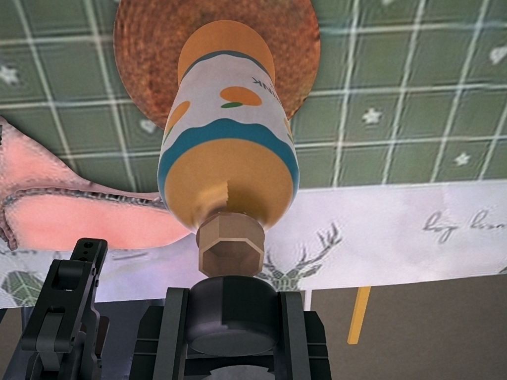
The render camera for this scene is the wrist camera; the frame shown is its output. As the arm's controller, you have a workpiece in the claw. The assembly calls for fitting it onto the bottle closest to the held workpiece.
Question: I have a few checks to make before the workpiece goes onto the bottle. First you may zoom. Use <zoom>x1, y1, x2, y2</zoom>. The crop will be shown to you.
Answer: <zoom>140, 200, 320, 380</zoom>
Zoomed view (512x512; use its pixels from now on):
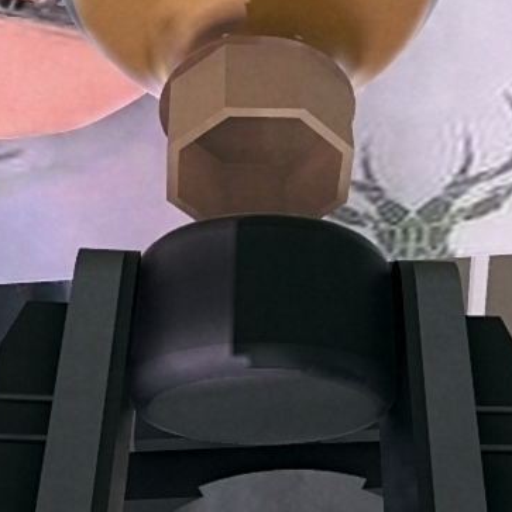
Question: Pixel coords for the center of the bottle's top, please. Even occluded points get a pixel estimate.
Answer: (258, 176)
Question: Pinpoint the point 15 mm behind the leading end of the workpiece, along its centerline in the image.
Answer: (262, 388)
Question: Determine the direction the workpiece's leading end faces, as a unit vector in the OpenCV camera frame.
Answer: [-0.01, -0.80, 0.61]
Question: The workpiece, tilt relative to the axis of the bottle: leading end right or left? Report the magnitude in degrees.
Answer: Right, 2°
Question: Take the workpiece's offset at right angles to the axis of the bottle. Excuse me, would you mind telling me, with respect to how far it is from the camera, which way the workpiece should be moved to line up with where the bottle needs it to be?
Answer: Nearer the camera
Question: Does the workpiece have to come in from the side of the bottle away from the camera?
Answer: Yes
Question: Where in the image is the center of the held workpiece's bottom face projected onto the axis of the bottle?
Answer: (260, 245)
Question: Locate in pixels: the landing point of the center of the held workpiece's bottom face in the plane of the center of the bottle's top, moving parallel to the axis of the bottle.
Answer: (262, 191)
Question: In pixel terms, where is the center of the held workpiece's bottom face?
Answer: (264, 260)
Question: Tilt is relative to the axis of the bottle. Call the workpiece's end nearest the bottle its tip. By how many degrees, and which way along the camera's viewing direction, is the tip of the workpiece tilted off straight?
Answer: 15° toward the camera
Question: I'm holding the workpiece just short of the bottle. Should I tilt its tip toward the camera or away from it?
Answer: Away from the camera.
